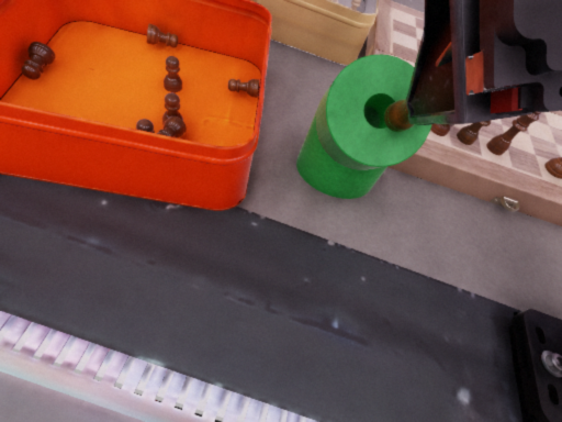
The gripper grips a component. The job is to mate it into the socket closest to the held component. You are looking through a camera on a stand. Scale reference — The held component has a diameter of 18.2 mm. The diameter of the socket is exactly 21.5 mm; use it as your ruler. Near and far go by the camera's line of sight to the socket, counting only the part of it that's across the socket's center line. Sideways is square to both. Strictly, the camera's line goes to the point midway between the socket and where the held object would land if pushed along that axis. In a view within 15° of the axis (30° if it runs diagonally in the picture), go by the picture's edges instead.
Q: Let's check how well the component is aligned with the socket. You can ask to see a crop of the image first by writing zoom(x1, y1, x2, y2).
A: zoom(340, 50, 460, 170)
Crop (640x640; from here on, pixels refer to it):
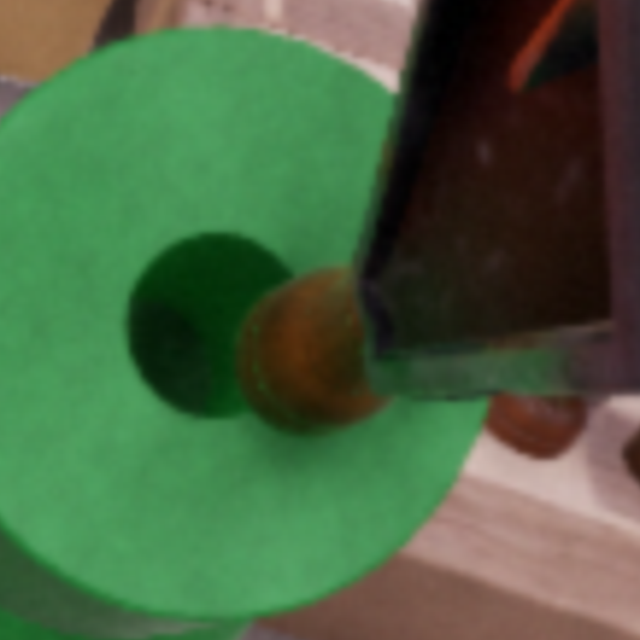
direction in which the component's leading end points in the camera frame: [-0.07, -0.06, 1.00]
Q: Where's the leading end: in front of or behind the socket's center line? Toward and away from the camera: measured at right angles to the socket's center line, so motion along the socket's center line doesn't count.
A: behind
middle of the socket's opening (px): (216, 325)
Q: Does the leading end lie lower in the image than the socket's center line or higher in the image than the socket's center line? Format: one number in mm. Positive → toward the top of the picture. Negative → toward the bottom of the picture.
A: -8.7
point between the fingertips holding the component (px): (475, 215)
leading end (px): (307, 360)
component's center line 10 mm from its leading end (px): (345, 341)
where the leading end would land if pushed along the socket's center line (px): (301, 364)
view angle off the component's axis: 26°
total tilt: 0°
